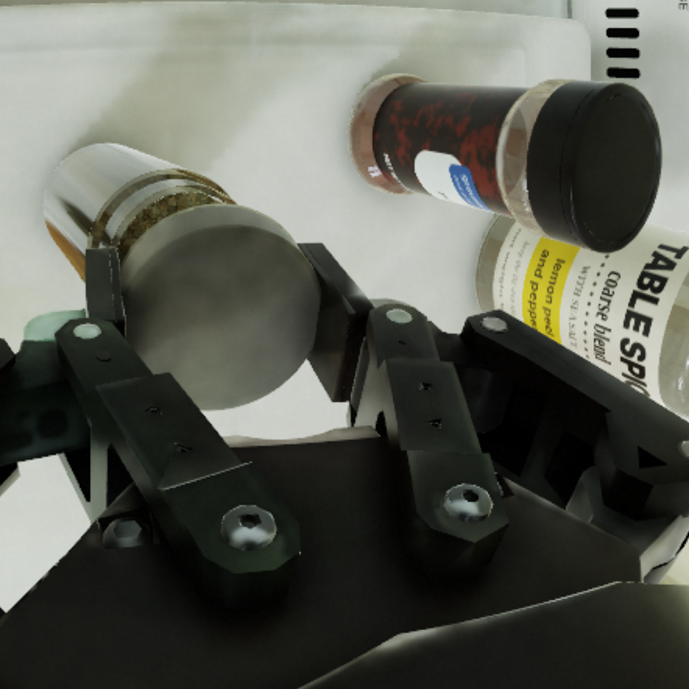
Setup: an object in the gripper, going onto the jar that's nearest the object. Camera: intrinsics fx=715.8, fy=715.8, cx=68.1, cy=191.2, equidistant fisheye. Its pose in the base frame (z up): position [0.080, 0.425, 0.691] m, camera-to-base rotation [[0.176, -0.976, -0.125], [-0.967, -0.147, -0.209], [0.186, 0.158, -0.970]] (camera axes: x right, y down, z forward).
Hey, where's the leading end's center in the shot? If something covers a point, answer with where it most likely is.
[211, 297]
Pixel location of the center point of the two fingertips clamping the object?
[201, 281]
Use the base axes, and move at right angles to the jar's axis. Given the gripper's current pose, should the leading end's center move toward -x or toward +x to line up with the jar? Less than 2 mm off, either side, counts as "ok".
+x
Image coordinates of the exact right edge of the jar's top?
[259, 260]
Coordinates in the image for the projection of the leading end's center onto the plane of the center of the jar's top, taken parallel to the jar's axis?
[191, 281]
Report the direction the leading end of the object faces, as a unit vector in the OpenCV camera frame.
[0.00, -0.31, 0.95]
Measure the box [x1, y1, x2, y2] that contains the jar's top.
[107, 185, 258, 341]
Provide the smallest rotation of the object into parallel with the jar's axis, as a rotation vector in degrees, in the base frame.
[9, 10, 0]
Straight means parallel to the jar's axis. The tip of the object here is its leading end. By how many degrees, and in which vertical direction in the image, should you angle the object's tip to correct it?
9° down
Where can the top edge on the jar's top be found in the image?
[188, 184]
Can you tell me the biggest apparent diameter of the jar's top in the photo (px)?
162 px
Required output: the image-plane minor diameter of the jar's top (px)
145 px
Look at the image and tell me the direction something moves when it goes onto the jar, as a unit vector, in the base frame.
[0.00, 0.00, -1.00]
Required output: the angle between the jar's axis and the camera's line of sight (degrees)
25°
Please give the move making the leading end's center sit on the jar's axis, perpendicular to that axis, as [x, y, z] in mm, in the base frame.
[3.8, 2.4, 0.0]
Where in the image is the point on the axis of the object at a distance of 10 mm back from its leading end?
[220, 318]
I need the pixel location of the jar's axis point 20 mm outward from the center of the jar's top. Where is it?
[217, 289]
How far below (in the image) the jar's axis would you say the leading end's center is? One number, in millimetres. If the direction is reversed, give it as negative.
4.2
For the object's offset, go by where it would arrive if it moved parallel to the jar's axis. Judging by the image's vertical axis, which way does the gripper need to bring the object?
Up
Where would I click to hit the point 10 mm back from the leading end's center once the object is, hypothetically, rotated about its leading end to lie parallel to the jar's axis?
[228, 311]
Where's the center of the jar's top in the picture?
[185, 265]
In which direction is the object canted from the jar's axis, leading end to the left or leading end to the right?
right
